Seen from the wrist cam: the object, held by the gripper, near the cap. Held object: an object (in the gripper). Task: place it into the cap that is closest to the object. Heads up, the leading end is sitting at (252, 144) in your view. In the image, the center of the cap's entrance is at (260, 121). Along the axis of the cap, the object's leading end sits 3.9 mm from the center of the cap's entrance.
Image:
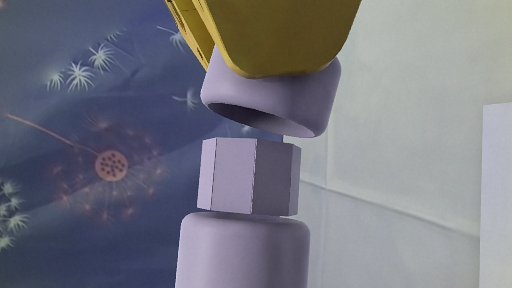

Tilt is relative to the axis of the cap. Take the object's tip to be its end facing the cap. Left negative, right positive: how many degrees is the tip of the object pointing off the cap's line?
-11°

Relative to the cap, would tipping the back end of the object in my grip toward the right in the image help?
No

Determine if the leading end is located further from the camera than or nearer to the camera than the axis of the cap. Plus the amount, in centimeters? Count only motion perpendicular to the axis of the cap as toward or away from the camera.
Further, 0.3 cm

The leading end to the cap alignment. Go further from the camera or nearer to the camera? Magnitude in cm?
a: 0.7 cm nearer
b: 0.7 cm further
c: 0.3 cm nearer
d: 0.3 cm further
c

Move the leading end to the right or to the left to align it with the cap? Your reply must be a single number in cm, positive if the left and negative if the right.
0.0

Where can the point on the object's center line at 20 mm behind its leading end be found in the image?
(243, 264)

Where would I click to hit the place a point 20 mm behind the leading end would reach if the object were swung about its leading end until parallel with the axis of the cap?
(220, 259)

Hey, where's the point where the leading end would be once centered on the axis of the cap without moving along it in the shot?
(254, 143)

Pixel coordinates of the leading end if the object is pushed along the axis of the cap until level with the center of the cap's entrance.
(258, 122)
